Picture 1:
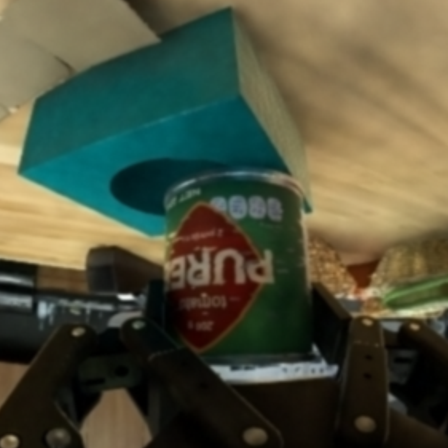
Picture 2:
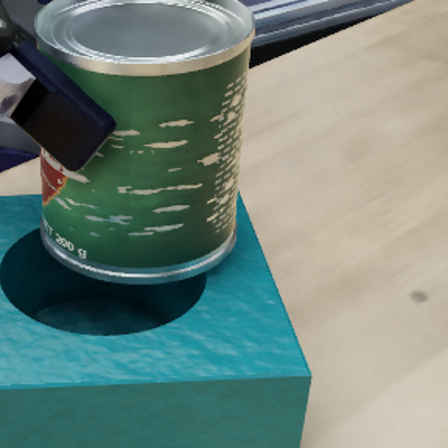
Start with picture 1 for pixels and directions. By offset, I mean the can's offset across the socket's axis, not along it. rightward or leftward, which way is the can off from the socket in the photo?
rightward
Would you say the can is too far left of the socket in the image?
No
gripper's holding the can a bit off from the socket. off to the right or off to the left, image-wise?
to the right
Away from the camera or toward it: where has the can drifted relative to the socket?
Away from it
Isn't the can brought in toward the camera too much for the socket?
No
